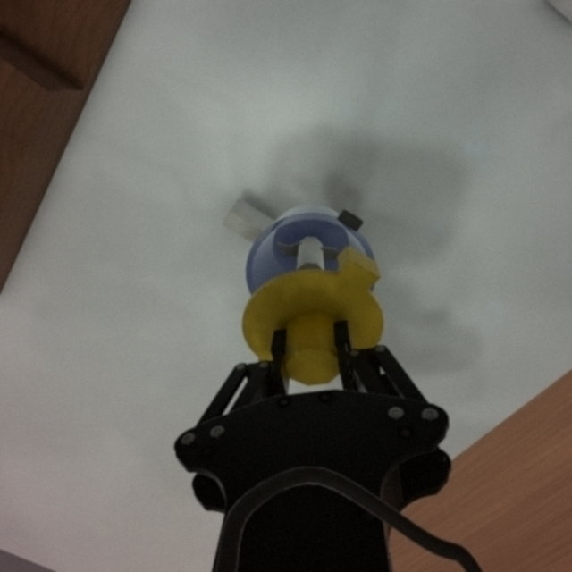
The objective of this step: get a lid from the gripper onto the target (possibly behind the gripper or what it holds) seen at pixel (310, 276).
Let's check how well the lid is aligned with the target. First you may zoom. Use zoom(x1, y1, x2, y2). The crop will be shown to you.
zoom(180, 120, 500, 440)
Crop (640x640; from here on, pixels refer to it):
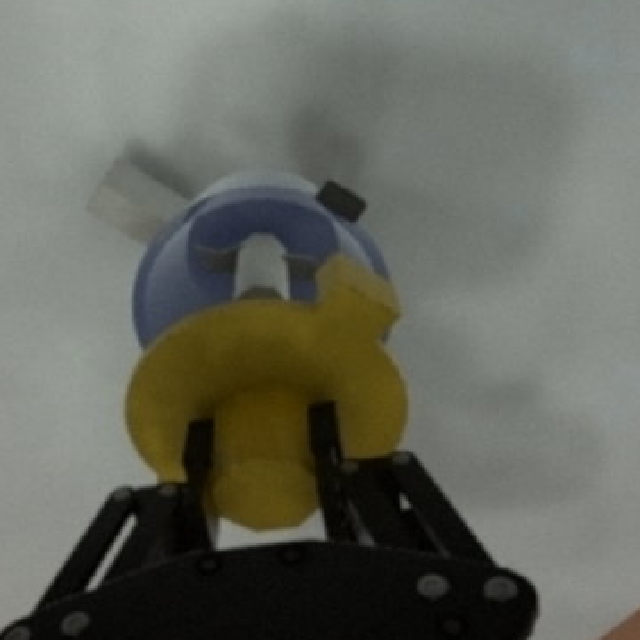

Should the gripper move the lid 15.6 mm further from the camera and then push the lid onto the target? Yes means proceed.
No. That move goes the wrong way. Swing the lid's tail end 12 degrees nearer to the camera, pivoting on its leading end. Shift the lid 15.6 mm nearer to the camera. Then push it straight on.

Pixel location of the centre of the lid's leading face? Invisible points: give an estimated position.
(264, 386)

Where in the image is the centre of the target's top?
(261, 314)

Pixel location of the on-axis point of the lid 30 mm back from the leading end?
(267, 476)

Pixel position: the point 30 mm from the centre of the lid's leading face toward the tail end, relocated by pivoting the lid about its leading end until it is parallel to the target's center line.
(263, 454)

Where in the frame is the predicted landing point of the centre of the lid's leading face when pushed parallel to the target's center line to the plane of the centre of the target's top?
(264, 366)
